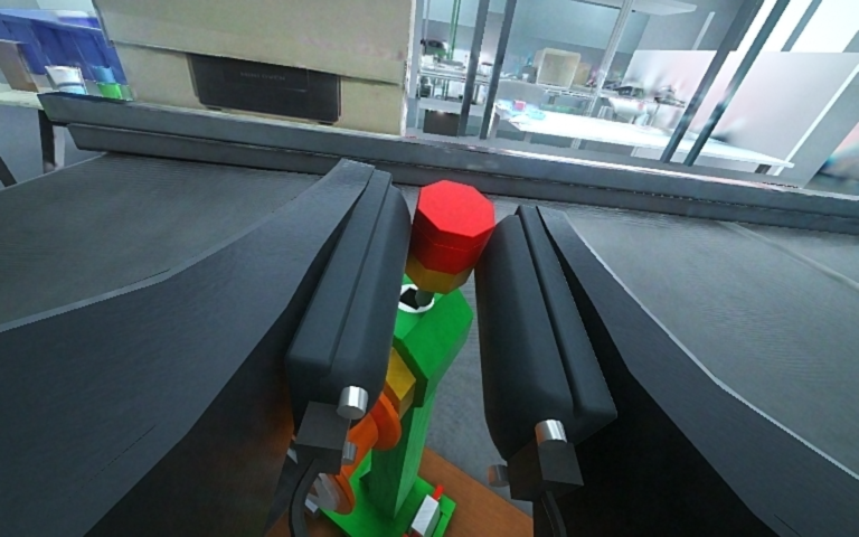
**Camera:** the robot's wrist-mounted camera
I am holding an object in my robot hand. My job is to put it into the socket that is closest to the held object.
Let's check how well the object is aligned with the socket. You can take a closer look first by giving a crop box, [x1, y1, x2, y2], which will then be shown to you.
[340, 160, 530, 350]
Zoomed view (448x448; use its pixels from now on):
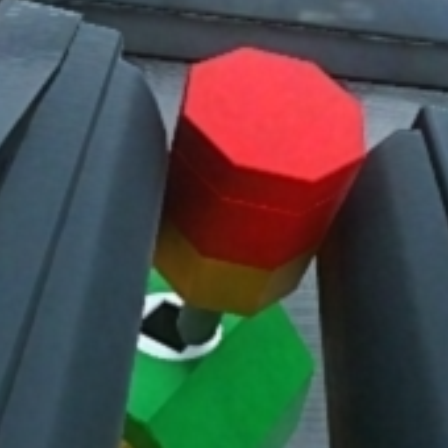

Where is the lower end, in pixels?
[193, 335]

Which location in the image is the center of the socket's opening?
[172, 324]

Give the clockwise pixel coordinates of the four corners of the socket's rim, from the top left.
[136, 327], [165, 301], [207, 322], [180, 349]

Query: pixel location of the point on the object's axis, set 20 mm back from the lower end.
[231, 233]

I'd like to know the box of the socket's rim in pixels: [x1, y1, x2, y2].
[136, 301, 207, 349]

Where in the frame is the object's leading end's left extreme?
[175, 331]

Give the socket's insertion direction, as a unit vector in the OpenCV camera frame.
[-0.13, 0.81, 0.57]

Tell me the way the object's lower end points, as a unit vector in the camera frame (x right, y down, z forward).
[-0.21, 0.61, 0.76]

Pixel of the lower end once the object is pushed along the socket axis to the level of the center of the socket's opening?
[192, 344]

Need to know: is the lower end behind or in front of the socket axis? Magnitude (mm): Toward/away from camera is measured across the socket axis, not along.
3.3 mm in front

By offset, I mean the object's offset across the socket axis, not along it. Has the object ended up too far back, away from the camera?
No

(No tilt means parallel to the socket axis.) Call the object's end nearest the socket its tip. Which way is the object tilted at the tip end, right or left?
Left

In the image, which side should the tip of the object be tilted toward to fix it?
Right

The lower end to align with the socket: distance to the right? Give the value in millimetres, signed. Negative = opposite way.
-2.9

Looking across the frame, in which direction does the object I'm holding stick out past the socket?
To the right.

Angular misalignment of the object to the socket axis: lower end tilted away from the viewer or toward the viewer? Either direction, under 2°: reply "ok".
Away
